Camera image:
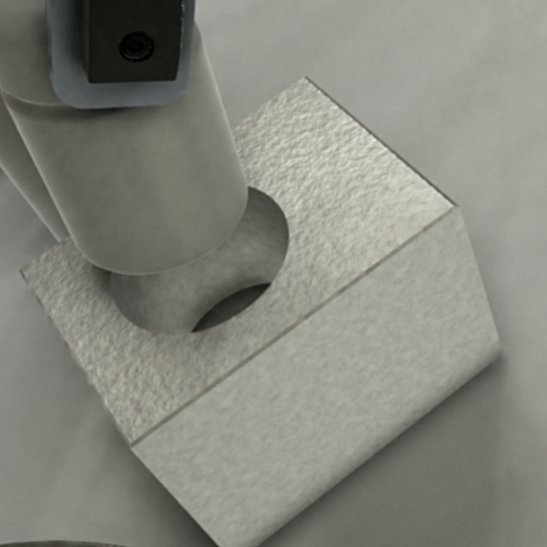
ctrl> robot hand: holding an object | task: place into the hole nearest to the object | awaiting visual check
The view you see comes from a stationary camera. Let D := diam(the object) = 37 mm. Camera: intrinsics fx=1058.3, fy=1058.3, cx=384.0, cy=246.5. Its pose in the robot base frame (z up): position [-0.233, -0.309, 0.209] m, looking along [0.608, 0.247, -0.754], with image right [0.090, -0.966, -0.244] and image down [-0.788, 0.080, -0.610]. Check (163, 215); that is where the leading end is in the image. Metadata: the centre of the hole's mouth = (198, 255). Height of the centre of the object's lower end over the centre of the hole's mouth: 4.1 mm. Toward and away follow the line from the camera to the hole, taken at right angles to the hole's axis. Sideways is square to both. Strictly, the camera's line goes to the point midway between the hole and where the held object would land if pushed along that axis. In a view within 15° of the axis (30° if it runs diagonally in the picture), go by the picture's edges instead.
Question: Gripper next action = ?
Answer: Tilt the object's upper end 8 degrees left, pivoting on its leading end. Move the object 1.8 mm right and 11.2 mm to the near side. Then guide it straight in.
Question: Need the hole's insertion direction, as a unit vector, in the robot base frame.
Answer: [0.00, 0.00, -1.00]
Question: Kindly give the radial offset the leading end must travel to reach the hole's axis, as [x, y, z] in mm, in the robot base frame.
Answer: [-8.1, -8.0, 0.0]
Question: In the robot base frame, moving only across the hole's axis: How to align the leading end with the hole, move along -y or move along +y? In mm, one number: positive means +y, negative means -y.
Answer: -8.0
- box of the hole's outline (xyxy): [110, 183, 288, 334]
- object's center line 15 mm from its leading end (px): (141, 160)
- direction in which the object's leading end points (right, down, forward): [0.14, 0.70, 0.70]
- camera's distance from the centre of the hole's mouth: 21.9 cm
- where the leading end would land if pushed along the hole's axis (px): (171, 227)
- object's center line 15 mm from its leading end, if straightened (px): (132, 167)
